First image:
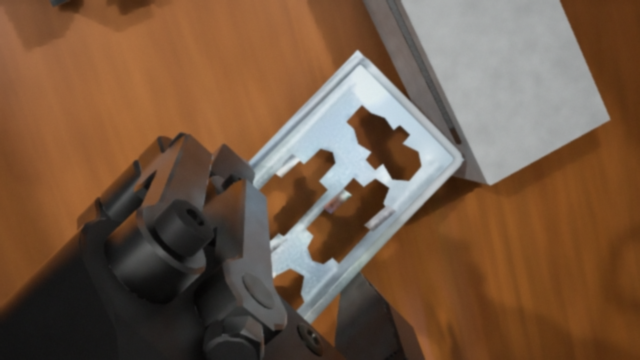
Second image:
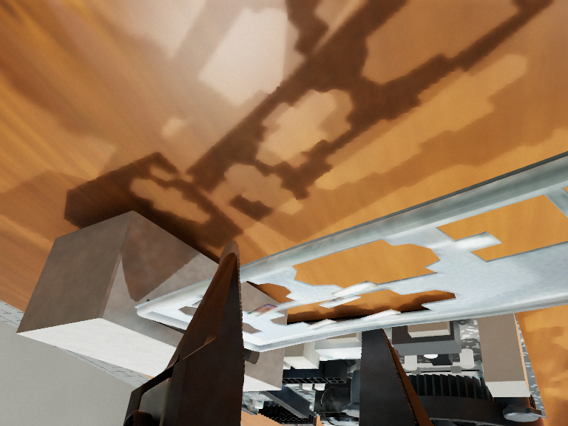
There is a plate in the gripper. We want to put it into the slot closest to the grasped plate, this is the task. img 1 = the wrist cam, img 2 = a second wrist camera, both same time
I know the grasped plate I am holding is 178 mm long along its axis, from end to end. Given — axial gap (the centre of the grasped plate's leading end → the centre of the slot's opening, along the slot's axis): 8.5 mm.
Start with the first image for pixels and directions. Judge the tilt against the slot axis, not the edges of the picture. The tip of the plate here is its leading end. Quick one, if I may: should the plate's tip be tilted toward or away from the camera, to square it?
Toward

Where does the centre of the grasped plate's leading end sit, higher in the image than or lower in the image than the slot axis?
Lower

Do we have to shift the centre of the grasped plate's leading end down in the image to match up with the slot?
No

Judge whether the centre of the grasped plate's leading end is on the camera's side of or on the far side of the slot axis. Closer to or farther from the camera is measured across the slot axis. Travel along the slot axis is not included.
Camera's side

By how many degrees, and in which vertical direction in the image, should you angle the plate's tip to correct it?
18° down
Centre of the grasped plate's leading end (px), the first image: (415, 104)
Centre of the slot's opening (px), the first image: (417, 56)
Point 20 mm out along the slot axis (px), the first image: (363, 84)
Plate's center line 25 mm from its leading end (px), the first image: (361, 159)
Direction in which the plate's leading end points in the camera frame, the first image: [0.69, -0.72, 0.09]
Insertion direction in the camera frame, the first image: [0.88, -0.47, 0.07]
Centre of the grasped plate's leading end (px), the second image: (201, 332)
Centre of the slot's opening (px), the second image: (209, 336)
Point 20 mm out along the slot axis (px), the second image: (251, 331)
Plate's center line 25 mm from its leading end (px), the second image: (242, 322)
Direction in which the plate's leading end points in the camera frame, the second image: [-0.63, 0.31, 0.71]
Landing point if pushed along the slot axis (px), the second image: (183, 334)
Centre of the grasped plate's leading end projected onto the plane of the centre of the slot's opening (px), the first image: (438, 91)
